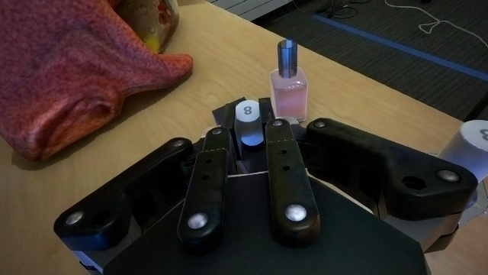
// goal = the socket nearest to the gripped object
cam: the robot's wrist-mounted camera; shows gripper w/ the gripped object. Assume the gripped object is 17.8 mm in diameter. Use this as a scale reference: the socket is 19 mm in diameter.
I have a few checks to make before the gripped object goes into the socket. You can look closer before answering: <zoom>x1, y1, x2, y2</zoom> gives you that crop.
<zoom>190, 90, 290, 190</zoom>
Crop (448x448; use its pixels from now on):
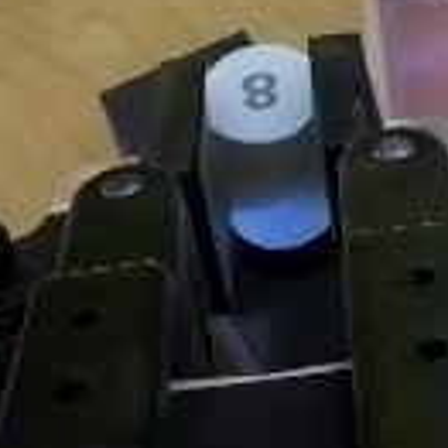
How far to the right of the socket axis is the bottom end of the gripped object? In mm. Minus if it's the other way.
-0.4
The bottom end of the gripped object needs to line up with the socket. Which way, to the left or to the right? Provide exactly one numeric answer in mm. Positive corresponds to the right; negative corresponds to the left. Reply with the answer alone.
0.4
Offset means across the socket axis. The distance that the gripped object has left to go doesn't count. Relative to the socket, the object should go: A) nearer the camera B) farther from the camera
A
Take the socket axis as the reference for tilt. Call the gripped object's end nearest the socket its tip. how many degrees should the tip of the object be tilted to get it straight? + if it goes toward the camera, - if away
+8.9°
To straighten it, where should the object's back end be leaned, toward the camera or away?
It should be leaned away from the camera.
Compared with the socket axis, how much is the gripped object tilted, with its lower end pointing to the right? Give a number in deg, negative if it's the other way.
-0.1
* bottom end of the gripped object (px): (282, 199)
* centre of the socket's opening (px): (290, 230)
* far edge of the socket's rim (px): (281, 186)
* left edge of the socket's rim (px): (231, 242)
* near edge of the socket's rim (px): (300, 278)
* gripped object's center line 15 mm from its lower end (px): (271, 144)
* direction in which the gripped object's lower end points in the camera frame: [0.14, 0.52, 0.84]
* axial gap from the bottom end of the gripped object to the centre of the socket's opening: 3.5 mm
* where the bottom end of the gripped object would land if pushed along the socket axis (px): (285, 214)
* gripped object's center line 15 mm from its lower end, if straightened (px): (268, 132)
